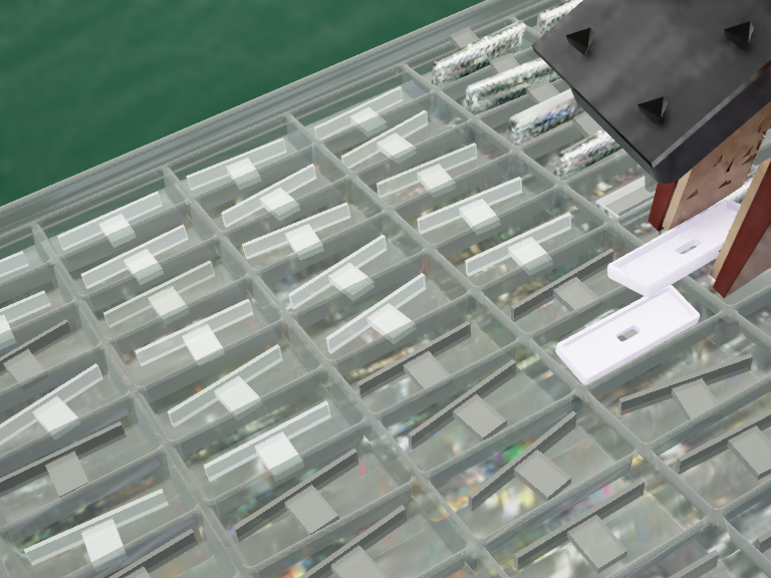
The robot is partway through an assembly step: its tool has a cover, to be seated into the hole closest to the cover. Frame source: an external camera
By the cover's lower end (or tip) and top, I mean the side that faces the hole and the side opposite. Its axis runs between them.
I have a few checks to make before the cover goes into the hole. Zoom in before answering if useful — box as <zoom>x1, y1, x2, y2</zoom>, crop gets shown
<zoom>361, 160, 771, 570</zoom>
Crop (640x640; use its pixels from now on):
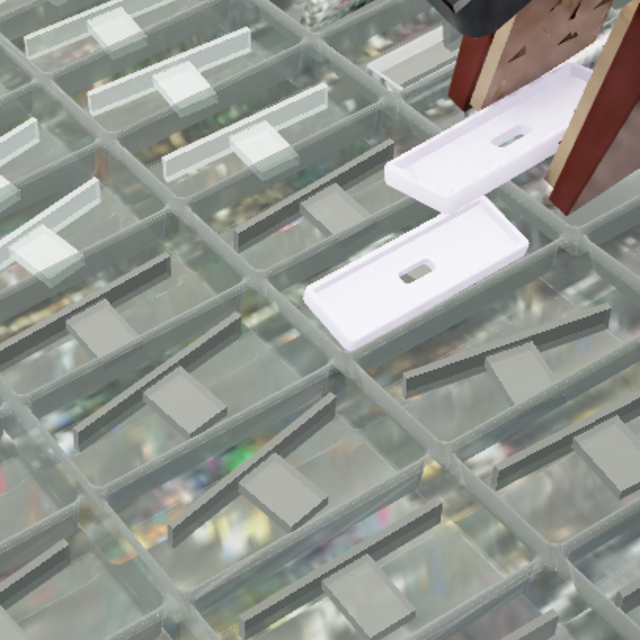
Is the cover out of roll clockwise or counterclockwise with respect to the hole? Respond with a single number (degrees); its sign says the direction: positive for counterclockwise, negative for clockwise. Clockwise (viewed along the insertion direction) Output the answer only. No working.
+7
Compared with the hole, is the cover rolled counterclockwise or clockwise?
counterclockwise
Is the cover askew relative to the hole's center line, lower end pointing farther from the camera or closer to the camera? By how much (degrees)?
7 degrees closer
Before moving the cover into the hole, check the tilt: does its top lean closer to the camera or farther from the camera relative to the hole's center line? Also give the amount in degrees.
7 degrees farther
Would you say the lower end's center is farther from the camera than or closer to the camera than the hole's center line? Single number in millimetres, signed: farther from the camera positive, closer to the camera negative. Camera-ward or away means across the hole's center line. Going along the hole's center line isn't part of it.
0
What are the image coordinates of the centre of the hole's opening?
(510, 337)
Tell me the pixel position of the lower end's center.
(511, 145)
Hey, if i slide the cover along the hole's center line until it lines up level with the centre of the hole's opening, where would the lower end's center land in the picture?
(513, 338)
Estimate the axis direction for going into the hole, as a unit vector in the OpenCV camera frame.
[0.16, 0.76, 0.63]
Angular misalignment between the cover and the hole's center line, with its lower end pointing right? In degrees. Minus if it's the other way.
+1
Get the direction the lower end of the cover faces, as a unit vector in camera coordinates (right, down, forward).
[0.15, 0.83, 0.54]
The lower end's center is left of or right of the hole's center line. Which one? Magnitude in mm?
0 mm
